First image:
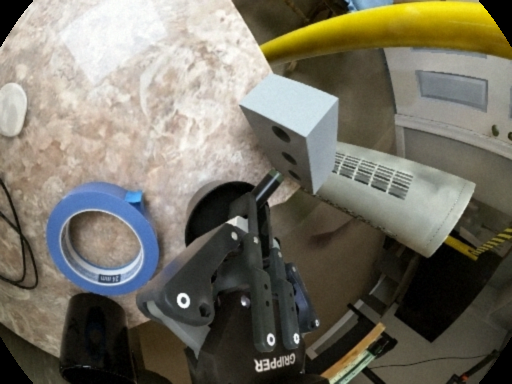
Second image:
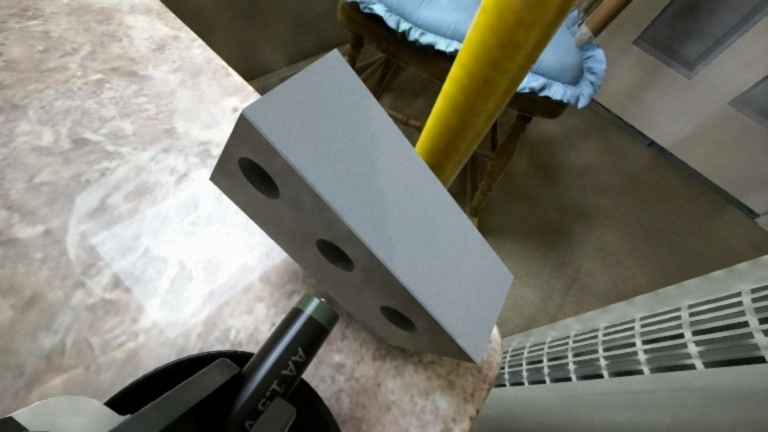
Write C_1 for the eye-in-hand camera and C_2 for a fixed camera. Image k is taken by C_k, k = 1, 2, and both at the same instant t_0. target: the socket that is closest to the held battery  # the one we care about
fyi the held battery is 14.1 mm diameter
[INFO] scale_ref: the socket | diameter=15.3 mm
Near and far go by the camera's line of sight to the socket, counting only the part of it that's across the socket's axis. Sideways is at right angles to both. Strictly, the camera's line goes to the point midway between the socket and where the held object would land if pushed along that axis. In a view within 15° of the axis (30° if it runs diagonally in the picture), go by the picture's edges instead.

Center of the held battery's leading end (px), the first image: [278, 172]
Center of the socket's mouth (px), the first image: [289, 158]
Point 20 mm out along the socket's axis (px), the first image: [273, 177]
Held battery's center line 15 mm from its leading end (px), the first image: [266, 186]
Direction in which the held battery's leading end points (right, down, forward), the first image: [0.64, -0.77, 0.03]
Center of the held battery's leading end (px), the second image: [324, 302]
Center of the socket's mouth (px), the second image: [334, 255]
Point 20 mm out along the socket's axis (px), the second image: [292, 307]
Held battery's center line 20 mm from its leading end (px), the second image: [281, 361]
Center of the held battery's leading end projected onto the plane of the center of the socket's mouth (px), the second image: [347, 272]
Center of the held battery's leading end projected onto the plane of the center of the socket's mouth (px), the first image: [288, 161]
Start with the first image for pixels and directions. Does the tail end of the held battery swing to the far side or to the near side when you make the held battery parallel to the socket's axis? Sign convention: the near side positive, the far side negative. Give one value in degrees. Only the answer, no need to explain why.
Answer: 2
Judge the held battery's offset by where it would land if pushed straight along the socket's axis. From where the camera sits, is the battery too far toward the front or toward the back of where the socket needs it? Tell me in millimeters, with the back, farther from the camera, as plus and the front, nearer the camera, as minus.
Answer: +8.2 mm
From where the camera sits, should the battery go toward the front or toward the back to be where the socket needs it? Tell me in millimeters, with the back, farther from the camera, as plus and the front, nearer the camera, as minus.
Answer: -8.2 mm
